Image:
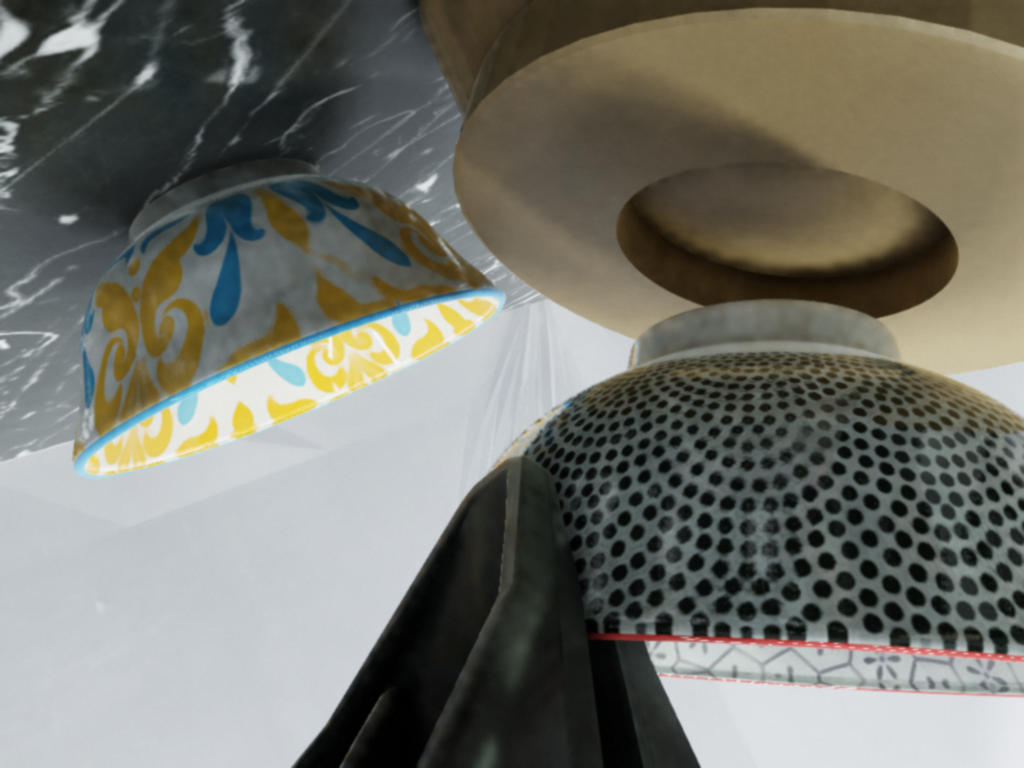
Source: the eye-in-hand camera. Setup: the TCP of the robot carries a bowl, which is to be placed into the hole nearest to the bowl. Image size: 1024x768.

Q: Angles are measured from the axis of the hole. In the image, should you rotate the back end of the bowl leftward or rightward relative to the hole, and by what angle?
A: Leftward, 10.1°
